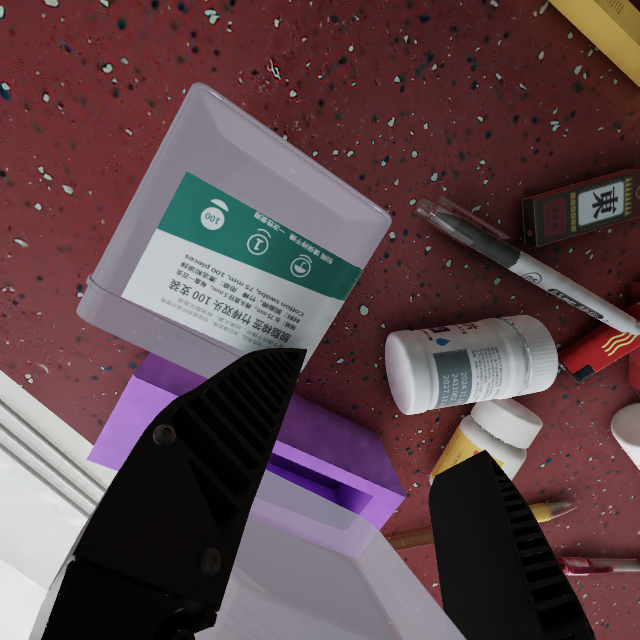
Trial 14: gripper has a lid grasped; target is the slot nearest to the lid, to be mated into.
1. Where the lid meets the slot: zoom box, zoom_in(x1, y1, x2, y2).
zoom_in(60, 250, 450, 640)
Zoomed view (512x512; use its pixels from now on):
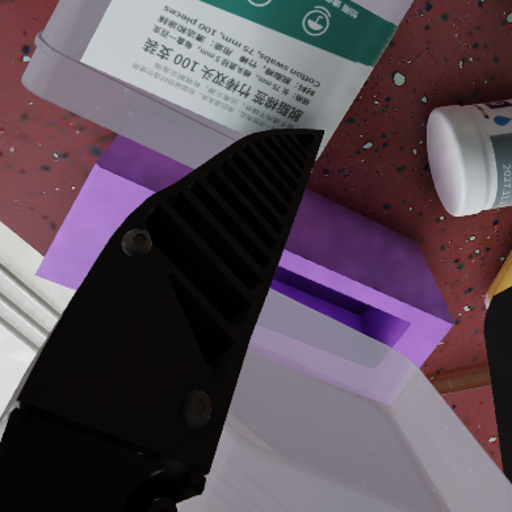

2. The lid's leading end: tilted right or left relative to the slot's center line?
left

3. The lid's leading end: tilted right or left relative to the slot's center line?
left

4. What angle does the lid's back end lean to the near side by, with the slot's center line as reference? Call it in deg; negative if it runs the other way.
19

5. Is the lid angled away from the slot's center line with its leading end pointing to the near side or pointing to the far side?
far side

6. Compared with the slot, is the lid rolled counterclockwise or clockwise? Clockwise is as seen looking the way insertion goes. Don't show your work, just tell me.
clockwise

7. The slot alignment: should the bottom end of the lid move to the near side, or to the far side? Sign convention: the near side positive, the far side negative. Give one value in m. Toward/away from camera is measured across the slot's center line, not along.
-0.0059

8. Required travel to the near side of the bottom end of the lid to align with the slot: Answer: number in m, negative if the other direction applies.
-0.0059
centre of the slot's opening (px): (300, 309)
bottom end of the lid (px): (300, 337)
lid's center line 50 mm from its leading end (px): (350, 460)
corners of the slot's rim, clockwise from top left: (213, 237), (411, 323), (375, 370), (178, 294)
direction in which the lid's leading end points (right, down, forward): [-0.27, 0.02, 0.96]
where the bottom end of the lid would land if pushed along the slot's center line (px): (297, 295)
